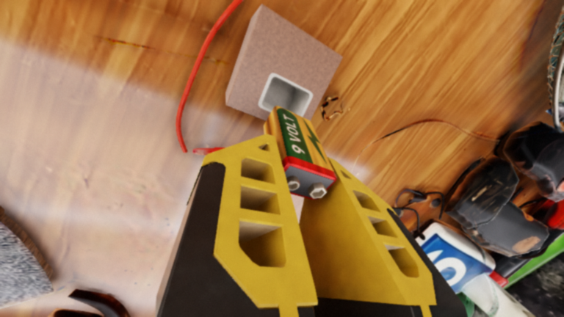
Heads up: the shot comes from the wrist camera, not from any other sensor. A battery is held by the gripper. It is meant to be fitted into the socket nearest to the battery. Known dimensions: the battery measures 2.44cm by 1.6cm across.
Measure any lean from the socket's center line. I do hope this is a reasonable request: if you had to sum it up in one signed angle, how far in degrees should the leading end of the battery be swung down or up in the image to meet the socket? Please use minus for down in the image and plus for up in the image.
-13°

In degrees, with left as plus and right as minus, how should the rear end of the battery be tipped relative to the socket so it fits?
-7°

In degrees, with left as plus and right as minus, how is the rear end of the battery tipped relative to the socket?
+7°

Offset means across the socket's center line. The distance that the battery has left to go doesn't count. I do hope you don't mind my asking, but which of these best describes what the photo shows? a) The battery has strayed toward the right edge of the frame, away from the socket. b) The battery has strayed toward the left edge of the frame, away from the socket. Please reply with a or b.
b

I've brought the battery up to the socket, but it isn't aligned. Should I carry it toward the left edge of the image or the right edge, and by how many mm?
The right edge, 6.1 mm

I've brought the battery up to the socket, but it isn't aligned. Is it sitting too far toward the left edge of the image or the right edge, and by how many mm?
The left edge, 6.1 mm

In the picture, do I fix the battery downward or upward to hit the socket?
Fix it upward in the picture.

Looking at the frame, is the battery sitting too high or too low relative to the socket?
Too low
